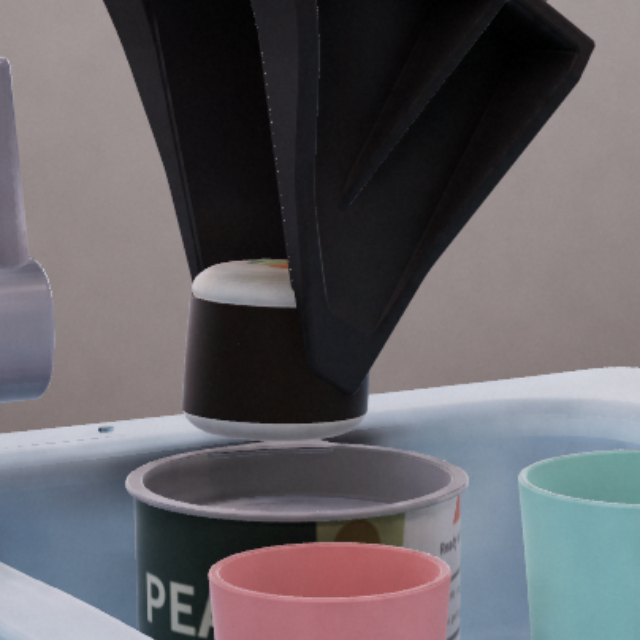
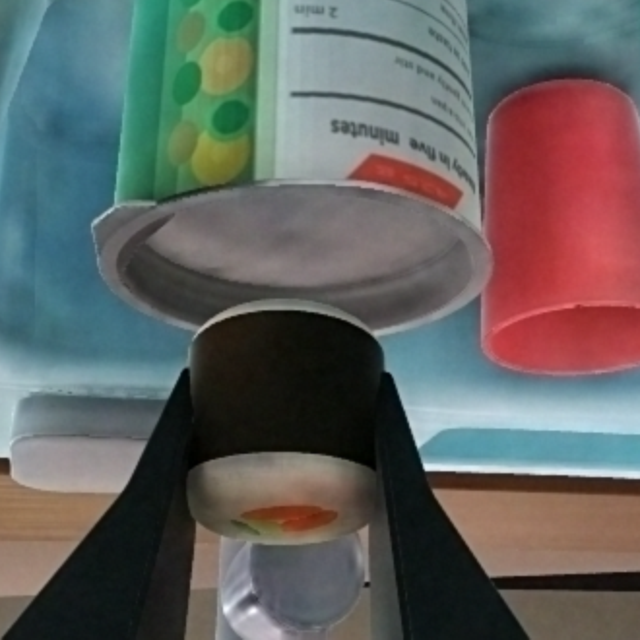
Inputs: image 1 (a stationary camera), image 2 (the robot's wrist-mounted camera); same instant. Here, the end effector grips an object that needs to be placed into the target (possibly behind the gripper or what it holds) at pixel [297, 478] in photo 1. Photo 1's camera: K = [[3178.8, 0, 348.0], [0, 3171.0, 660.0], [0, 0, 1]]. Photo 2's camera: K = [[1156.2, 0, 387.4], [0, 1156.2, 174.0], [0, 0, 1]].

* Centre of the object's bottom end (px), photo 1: (273, 434)
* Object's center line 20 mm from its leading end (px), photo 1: (277, 331)
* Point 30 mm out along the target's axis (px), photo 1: (295, 325)
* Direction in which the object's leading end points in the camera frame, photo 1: [-0.05, 0.97, 0.22]
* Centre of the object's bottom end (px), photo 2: (287, 333)
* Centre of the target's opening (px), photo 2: (298, 274)
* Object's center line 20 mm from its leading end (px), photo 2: (285, 447)
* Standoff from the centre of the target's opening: 9.0 mm
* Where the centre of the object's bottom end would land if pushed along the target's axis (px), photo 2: (288, 284)
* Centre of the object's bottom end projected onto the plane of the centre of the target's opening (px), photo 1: (273, 479)

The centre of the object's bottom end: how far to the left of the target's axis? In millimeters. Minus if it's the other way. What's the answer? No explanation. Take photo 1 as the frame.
4.6

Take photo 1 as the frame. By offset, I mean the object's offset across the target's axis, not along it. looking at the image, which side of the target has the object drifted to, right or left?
left

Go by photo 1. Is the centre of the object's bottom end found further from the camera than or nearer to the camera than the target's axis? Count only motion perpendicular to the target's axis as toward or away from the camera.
Nearer

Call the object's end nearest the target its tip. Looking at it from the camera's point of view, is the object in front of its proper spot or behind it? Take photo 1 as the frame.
front

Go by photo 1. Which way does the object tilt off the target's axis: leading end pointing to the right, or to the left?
Left

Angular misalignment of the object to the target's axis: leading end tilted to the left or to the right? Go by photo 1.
Left

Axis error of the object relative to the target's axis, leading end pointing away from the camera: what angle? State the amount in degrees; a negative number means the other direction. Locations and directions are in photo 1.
-3
